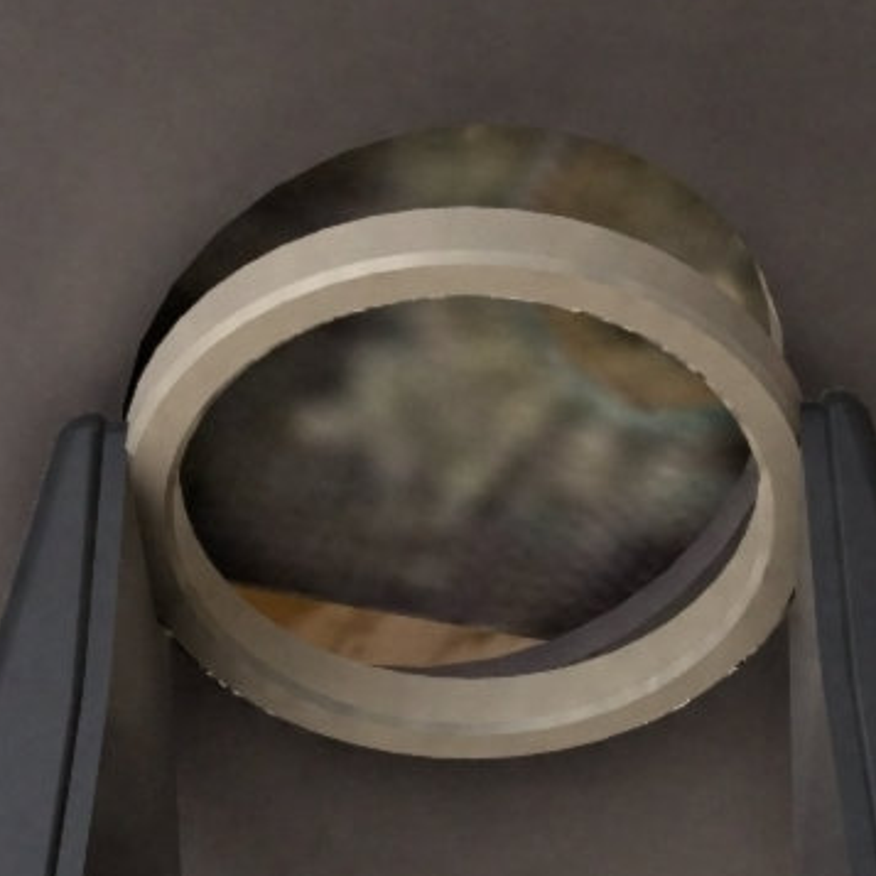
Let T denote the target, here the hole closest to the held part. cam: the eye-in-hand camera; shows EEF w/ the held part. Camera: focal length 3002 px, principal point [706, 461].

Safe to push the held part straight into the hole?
No. Tilt the held part's tail end 13° right and 6° towards the camera, pivoting on its leading end. Then push it straight in.
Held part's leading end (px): [471, 476]
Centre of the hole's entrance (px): [461, 424]
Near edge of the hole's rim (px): [365, 140]
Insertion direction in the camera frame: [-0.25, -0.54, 0.80]
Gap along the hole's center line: 4 mm
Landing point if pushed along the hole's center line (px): [453, 423]
